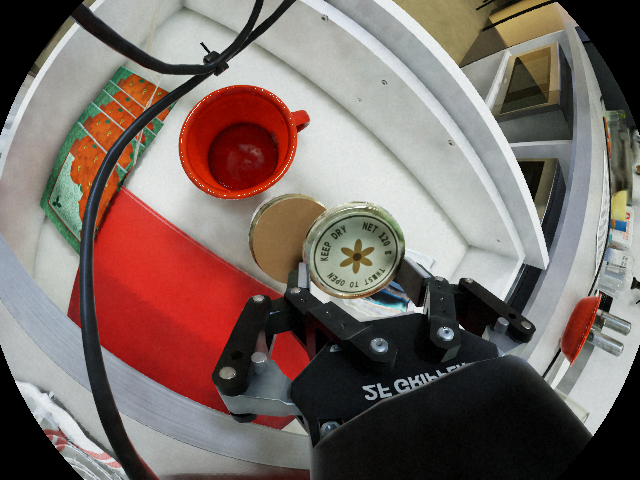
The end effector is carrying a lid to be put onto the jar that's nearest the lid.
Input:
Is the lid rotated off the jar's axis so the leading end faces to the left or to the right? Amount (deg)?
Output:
right, 10.5 deg

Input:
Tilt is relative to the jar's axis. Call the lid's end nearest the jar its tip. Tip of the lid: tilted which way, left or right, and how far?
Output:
10.5° to the right

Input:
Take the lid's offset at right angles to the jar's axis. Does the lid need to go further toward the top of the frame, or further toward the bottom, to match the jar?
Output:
Further toward the top

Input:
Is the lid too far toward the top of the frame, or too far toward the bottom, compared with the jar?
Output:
Too far toward the bottom

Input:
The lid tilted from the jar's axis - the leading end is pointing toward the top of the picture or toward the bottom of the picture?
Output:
up

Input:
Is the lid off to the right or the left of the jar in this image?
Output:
The right
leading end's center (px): [354, 251]
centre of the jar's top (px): [297, 243]
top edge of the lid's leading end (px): [358, 200]
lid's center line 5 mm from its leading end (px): [356, 254]
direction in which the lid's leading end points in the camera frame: [-0.07, -0.38, 0.92]
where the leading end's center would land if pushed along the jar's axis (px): [343, 245]
